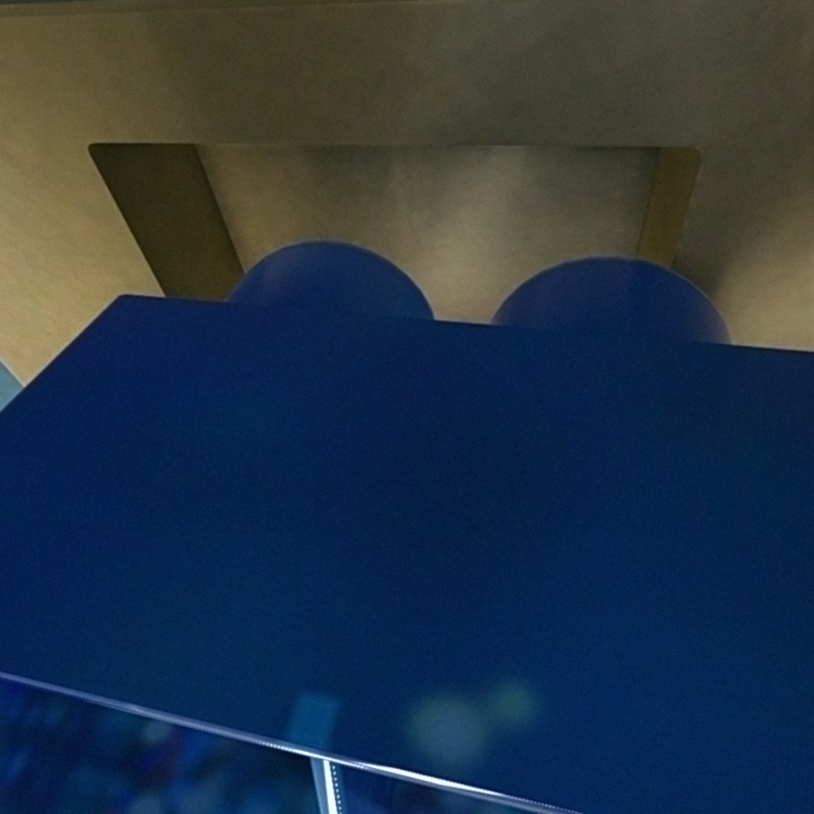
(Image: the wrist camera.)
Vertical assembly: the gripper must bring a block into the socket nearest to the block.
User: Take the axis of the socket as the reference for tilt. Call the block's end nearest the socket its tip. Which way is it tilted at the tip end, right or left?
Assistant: right

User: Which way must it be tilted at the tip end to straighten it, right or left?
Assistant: left

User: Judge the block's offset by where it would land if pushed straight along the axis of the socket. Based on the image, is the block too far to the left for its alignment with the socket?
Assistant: No

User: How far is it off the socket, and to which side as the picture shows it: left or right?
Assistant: 11.5 mm to the right

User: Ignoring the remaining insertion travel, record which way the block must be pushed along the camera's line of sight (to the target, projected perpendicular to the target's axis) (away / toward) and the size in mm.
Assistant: Toward, 3.5 mm

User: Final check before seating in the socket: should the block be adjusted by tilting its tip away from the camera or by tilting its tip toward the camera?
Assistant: It should be adjusted by tilting its tip 19° toward the camera.
